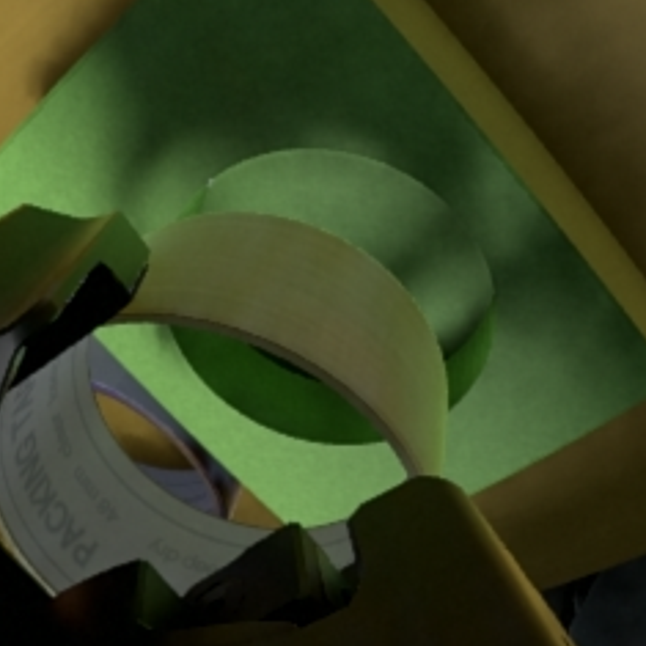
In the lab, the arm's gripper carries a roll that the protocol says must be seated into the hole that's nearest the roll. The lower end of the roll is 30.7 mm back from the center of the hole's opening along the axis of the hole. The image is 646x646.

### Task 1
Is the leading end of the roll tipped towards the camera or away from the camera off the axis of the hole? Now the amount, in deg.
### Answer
away, 5°
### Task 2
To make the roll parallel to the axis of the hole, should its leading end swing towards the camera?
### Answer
yes
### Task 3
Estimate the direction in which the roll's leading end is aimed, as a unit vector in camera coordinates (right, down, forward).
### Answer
[0.19, -0.25, 0.95]
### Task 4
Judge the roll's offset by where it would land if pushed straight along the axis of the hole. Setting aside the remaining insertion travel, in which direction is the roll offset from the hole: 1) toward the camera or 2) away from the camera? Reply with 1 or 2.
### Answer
2
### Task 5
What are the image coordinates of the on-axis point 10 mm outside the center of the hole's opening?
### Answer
[313, 334]
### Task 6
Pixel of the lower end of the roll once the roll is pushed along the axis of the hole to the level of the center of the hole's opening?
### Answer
[289, 317]
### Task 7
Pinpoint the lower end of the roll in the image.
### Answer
[254, 390]
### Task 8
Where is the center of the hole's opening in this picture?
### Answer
[322, 312]
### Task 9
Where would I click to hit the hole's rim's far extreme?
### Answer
[268, 428]
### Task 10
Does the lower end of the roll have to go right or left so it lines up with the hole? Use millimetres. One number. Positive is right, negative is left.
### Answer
6
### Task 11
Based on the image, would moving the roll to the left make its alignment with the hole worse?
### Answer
Yes
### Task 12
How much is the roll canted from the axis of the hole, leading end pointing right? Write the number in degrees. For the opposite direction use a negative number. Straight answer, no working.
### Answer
-1
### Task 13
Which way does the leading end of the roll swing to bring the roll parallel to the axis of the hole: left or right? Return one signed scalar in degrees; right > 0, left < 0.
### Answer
1
